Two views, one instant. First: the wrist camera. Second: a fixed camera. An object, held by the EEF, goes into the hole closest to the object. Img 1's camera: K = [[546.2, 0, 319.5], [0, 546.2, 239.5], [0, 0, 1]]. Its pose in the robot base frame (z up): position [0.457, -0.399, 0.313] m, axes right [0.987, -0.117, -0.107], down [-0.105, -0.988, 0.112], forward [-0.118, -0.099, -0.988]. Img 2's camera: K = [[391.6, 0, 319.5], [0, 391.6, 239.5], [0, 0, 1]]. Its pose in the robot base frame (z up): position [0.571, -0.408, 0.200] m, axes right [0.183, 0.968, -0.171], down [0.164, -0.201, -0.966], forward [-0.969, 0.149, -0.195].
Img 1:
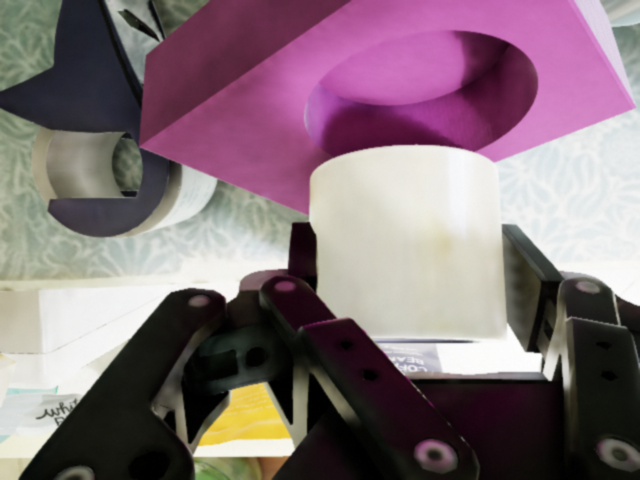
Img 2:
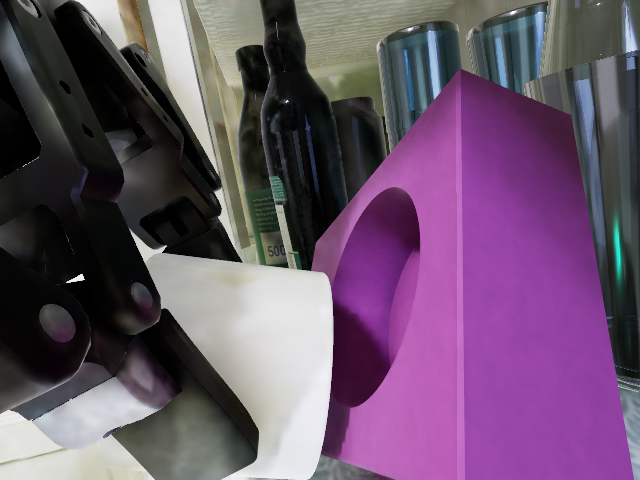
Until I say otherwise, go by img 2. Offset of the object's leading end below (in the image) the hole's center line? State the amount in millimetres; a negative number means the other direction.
24.1

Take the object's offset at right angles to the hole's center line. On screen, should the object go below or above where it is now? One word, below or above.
above

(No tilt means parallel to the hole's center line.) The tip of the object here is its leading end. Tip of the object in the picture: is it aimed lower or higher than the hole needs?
higher

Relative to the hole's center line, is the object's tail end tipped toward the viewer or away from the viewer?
away

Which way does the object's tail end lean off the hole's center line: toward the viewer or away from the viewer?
away

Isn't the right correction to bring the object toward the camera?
Yes

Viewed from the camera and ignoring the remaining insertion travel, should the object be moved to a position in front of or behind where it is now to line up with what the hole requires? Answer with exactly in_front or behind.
in_front

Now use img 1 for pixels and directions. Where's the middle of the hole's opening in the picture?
(418, 112)

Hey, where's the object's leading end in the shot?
(401, 177)

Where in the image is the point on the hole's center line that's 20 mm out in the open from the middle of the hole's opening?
(427, 179)

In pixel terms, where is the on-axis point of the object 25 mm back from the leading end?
(403, 256)

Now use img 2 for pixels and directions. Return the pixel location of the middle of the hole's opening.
(362, 291)

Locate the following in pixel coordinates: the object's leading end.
(316, 368)

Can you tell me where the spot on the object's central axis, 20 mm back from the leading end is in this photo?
(248, 362)

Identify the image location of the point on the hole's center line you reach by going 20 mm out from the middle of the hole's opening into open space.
(294, 274)

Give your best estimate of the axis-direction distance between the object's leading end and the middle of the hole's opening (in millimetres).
4.5

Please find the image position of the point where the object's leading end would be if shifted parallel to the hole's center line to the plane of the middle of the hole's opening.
(330, 371)

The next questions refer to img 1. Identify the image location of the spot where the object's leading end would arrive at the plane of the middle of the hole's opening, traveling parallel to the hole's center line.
(400, 164)

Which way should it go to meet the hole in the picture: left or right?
Right

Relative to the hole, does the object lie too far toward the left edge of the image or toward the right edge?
It lies too far toward the left edge.

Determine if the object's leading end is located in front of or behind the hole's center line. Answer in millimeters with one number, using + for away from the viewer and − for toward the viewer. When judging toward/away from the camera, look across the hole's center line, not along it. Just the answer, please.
26.8

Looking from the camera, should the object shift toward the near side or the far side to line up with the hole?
Near side

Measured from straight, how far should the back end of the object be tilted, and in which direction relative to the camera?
9°, toward the camera

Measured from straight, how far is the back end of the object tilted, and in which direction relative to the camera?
9°, away from the camera
